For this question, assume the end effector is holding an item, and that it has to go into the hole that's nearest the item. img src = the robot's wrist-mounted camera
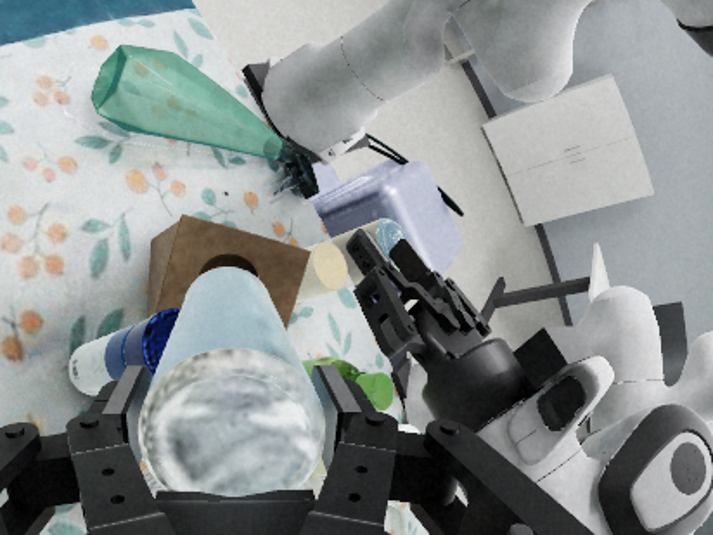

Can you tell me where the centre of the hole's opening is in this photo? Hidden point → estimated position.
[228, 285]

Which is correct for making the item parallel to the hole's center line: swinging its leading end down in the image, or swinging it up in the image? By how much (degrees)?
down, 5 degrees

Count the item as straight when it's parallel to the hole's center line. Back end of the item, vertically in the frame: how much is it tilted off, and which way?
5°, down

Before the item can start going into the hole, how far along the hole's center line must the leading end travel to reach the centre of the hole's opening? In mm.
Unclear when looking along the axis: probably 96 to 137 mm. A side view would help.

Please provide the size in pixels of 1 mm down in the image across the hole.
1.2

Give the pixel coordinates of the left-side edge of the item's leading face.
[183, 310]

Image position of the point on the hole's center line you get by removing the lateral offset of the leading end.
[228, 310]

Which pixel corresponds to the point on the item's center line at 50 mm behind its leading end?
[228, 336]

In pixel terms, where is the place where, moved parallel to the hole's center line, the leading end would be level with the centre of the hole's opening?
[227, 285]
